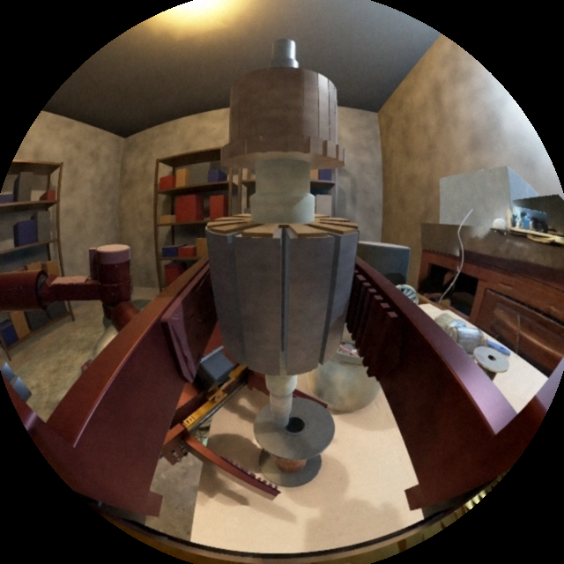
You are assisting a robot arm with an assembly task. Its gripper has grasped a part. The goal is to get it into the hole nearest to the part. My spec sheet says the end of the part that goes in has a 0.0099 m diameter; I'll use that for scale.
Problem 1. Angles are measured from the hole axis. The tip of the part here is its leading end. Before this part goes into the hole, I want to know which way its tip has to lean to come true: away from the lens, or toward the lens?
Toward the lens

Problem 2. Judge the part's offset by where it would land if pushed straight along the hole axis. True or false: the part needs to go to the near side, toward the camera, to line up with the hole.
False

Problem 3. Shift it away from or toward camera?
Away

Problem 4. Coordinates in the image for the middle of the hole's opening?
x=294, y=424

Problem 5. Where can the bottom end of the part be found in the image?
x=280, y=421

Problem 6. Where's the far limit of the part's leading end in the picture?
x=281, y=415

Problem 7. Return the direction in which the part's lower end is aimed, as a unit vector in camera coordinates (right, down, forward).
[-0.01, 0.91, 0.42]

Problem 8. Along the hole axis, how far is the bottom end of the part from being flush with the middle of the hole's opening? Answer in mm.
6 mm

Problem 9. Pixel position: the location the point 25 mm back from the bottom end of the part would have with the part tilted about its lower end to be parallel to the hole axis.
x=281, y=397

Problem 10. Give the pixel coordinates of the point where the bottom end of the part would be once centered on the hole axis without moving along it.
x=295, y=420

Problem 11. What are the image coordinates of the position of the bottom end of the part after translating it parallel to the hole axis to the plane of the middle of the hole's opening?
x=280, y=426
